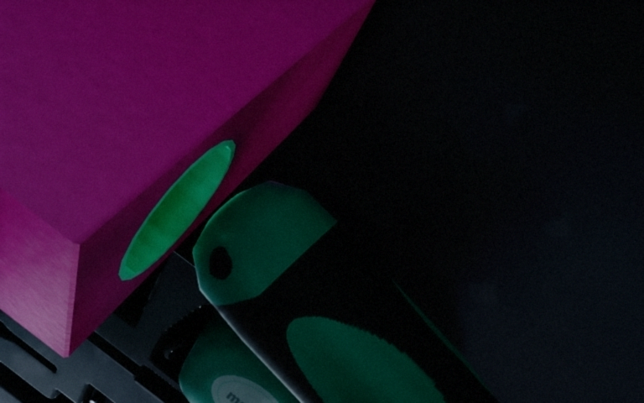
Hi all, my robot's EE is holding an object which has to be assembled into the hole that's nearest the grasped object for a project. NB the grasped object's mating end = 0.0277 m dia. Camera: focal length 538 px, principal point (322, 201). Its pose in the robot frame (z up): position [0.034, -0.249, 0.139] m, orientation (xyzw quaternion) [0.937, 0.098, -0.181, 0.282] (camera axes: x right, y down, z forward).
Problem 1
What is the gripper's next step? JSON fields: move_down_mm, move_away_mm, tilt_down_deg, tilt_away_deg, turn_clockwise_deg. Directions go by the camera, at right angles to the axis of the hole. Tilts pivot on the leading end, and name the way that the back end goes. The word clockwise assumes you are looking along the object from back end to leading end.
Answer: {"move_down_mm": 5.1, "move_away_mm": -2.2, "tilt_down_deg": -10, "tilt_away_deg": 1, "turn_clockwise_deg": 0}
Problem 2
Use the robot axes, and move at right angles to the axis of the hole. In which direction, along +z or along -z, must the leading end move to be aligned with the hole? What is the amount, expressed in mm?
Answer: +z, 5.2 mm
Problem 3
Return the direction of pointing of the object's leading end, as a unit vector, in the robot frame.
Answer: [-0.85, 0.50, -0.13]
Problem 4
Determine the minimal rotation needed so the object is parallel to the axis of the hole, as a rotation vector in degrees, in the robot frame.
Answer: [3, 7, 6]
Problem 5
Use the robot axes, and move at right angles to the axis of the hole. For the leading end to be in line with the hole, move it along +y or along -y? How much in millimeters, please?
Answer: -y, 1.7 mm
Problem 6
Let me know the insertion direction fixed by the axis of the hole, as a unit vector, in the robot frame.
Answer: [-0.91, 0.41, 0.00]
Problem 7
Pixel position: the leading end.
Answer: (225, 209)
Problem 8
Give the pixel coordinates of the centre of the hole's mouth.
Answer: (181, 210)
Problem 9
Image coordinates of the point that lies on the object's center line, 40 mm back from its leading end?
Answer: (371, 365)
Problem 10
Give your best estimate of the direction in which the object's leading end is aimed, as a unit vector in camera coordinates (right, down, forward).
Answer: [-0.69, -0.72, 0.06]
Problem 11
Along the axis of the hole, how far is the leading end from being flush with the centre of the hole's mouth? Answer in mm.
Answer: 6.0 mm
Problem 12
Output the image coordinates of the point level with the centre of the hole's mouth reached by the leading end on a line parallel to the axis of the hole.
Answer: (200, 190)
